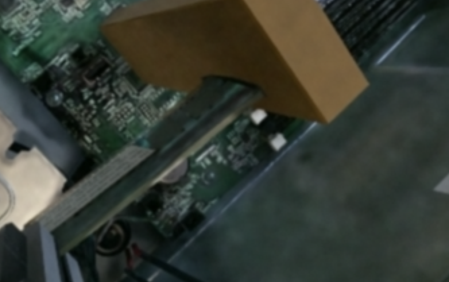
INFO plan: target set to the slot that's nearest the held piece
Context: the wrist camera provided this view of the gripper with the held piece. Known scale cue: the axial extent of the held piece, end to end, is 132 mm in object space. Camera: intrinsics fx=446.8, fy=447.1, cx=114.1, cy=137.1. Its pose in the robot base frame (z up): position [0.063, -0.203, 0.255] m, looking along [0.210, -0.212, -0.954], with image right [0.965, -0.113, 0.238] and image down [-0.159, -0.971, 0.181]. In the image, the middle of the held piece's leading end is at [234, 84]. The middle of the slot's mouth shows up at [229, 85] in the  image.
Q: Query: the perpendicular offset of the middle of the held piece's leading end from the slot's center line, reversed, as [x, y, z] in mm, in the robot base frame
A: [4.9, -7.1, -22.3]
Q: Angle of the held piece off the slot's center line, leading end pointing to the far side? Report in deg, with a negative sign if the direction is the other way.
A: -4.2
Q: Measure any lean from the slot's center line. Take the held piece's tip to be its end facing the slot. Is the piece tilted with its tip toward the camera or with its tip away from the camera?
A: It's tilted 4.2° with its tip toward the camera.
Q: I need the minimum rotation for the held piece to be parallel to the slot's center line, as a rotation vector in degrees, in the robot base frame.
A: [-3, 5, 3]
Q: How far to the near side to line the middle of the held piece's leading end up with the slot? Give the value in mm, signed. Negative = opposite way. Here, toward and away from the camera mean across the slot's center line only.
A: -23.9
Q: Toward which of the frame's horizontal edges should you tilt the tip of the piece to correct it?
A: Toward the top edge
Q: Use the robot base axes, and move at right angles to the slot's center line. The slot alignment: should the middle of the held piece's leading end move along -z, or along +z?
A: -z
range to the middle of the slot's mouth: 14.5 cm
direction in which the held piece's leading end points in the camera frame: [0.78, -0.62, -0.03]
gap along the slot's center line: 6.6 mm
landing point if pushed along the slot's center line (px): [252, 66]
